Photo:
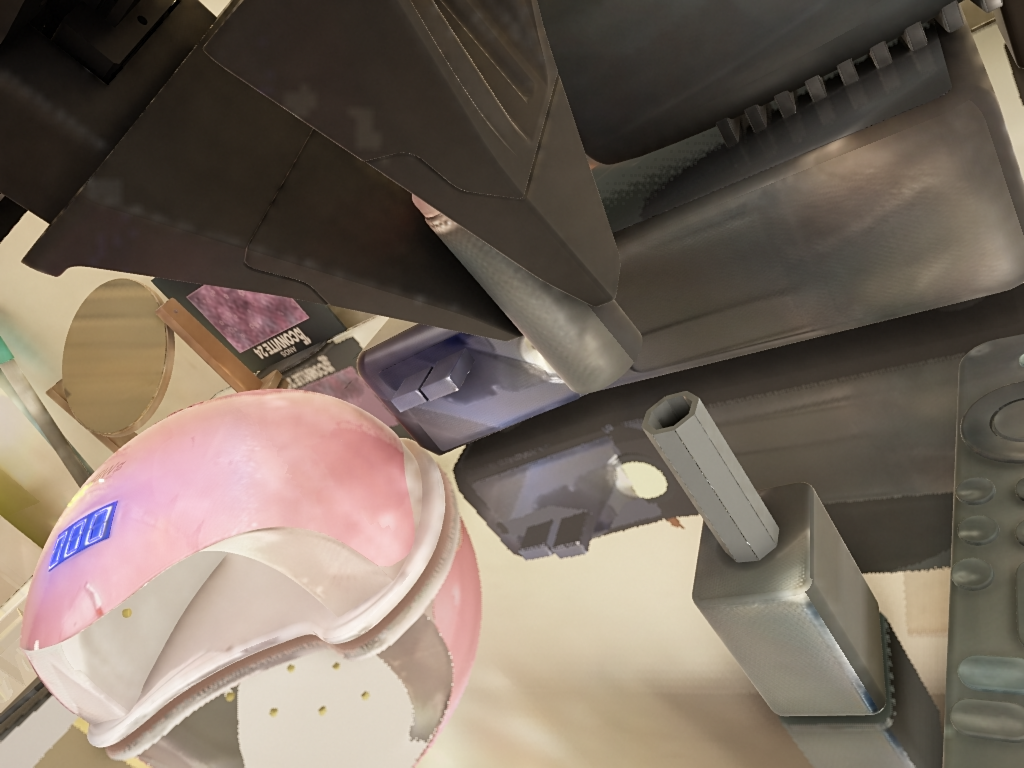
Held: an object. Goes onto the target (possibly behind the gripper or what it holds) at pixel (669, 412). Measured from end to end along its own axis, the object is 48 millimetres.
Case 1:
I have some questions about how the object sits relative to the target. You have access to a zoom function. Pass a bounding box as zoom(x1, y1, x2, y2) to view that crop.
zoom(510, 210, 800, 500)
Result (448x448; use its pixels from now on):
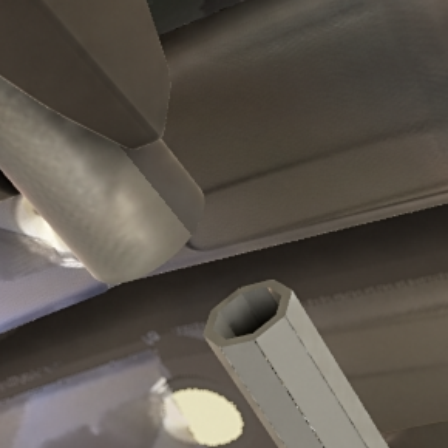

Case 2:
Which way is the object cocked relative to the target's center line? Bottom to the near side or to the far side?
Far side

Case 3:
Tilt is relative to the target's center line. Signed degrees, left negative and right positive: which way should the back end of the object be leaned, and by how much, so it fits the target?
+5°

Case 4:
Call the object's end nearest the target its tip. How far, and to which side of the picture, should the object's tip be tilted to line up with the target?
5° to the left

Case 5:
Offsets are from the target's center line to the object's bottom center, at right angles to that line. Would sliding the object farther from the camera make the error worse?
No

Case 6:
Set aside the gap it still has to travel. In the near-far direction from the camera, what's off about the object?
It's too near the camera.

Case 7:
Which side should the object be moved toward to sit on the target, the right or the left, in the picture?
right

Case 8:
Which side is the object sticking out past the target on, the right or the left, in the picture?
left
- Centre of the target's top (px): x=246, y=312
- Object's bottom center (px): x=144, y=231
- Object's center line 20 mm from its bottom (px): x=50, y=116
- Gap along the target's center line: 18.4 mm
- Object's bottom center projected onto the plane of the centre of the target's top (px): x=214, y=336
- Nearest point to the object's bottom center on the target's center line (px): x=178, y=206
